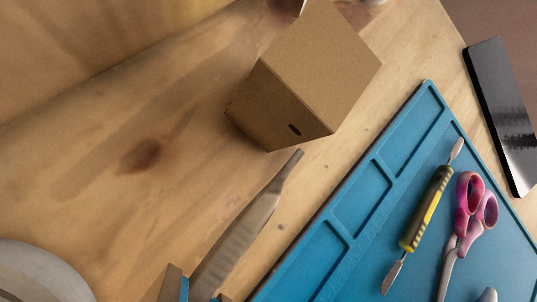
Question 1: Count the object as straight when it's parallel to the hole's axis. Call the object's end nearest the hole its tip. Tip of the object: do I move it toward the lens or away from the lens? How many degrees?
Away from the lens, 7°
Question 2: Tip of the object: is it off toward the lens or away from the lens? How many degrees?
Toward the lens, 7°
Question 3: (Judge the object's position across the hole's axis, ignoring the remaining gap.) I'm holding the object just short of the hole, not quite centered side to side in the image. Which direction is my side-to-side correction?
Leftward.
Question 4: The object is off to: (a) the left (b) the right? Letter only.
b
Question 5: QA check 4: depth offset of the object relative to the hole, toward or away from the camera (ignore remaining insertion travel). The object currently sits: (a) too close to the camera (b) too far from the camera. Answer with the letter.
b
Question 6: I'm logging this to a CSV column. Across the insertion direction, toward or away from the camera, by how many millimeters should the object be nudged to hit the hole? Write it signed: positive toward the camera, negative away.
3
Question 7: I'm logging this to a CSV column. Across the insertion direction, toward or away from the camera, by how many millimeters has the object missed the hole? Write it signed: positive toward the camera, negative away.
-3
